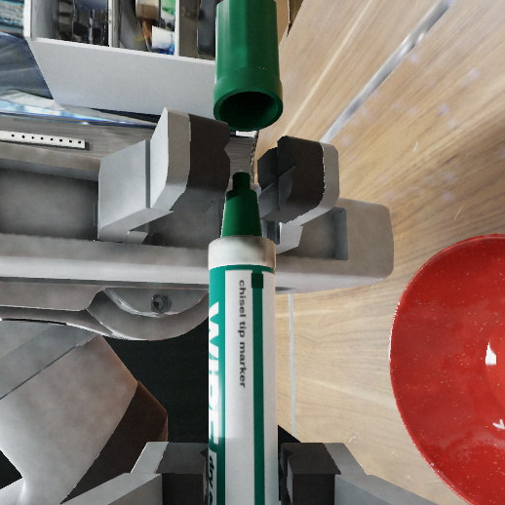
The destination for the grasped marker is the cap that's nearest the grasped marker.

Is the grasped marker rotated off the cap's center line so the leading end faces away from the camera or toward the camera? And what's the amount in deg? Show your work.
If it were straight, the grasped marker would be seen about 64° from end-on
It's seen about 63° from end-on
Its back end leans 64 - 63 = 1° toward the camera, so its leading end points away from the camera
Answer: away, 1°
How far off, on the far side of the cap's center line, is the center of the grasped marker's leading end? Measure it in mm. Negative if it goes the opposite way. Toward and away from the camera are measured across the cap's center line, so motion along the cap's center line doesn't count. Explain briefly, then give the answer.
Leading end at (241, 168), cap at (247, 111)
Gap along the axis ≈ 13.4 mm
Pushed straight in, it lands at (240, 119)
Its miss has a component of 7.8 px away from the camera
Scale that way ≈ 2.41 px/mm
Offset = 7.8 / 2.41 = 3.2 mm
Answer: 3.2
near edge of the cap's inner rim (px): (247, 91)
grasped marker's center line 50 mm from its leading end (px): (242, 364)
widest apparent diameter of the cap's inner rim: 59 px
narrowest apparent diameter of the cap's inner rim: 37 px
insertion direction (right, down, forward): [-0.01, -1.00, 0.10]
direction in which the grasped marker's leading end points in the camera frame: [0.00, -0.99, 0.10]
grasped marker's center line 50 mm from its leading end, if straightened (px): (245, 363)
